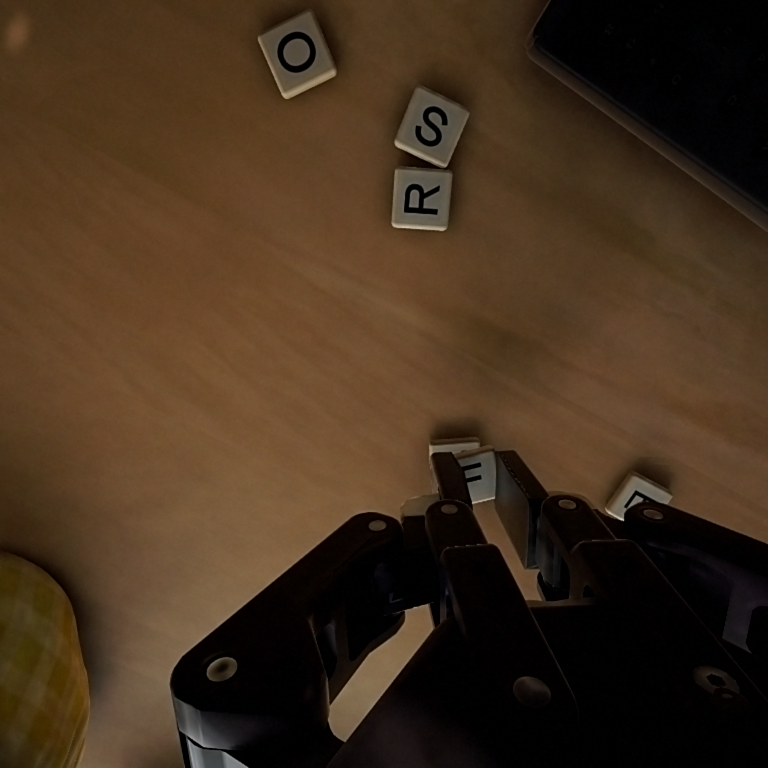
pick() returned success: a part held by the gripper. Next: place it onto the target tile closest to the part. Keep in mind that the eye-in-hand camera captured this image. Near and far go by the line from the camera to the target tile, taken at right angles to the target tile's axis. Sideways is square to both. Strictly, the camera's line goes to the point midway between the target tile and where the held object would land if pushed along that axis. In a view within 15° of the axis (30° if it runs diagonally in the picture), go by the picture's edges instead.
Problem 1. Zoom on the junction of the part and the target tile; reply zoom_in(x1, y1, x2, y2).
zoom_in(410, 400, 540, 530)
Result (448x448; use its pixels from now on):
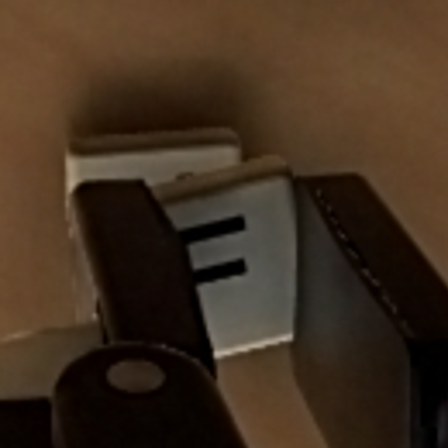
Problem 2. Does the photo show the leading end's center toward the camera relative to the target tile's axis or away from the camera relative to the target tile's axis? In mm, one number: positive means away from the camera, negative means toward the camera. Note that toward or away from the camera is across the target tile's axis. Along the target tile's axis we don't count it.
-0.5
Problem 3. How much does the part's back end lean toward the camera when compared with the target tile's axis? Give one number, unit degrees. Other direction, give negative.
-2
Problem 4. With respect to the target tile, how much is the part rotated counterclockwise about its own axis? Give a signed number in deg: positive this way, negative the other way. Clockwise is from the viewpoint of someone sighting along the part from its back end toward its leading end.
10
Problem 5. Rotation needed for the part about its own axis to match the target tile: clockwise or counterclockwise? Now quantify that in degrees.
10° clockwise
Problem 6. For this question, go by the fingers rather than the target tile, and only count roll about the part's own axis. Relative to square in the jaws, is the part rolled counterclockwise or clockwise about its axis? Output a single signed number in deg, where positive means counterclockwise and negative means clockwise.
13
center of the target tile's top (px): (158, 225)
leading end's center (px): (209, 255)
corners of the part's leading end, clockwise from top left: (97, 194), (282, 148), (317, 315), (137, 358)
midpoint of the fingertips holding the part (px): (214, 267)
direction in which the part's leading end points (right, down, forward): [-0.03, -0.27, 0.96]
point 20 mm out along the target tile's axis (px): (192, 307)
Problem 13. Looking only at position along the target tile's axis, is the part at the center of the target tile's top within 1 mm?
no
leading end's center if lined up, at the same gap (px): (178, 272)
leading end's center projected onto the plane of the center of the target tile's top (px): (187, 208)
